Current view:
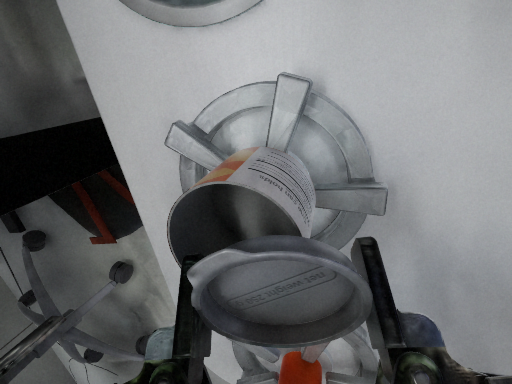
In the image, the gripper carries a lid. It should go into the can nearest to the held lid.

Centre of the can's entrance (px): (232, 249)
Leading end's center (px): (279, 287)
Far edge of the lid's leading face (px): (257, 321)
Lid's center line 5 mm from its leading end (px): (279, 298)
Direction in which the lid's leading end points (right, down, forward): [0.05, -0.62, 0.78]
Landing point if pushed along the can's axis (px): (283, 270)
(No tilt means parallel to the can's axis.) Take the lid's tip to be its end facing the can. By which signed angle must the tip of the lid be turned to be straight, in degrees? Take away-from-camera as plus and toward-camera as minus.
+10°
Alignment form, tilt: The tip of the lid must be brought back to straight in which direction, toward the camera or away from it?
The tip must be brought back 10° away from the camera.
